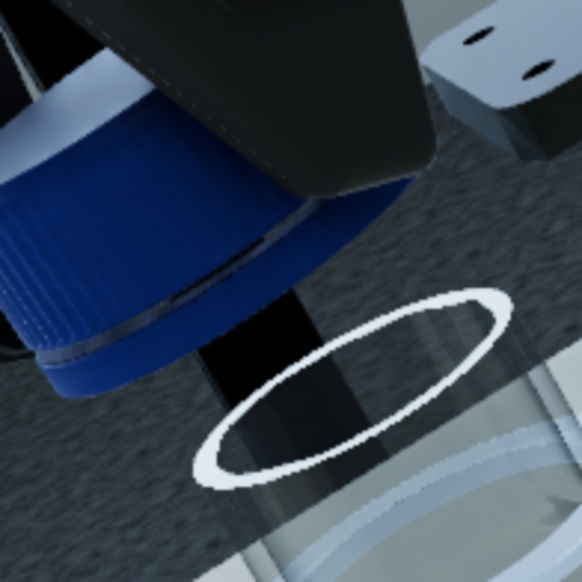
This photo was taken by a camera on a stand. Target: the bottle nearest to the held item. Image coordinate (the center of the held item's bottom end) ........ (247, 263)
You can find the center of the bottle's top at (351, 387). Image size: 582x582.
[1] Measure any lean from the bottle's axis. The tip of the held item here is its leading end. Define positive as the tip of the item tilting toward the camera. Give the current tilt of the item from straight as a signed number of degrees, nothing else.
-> 3

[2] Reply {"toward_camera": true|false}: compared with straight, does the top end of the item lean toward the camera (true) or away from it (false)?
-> {"toward_camera": false}
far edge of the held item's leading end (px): (227, 225)
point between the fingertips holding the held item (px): (215, 260)
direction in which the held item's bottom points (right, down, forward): [0.57, 0.80, 0.19]
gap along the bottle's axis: 10 mm
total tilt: 6°
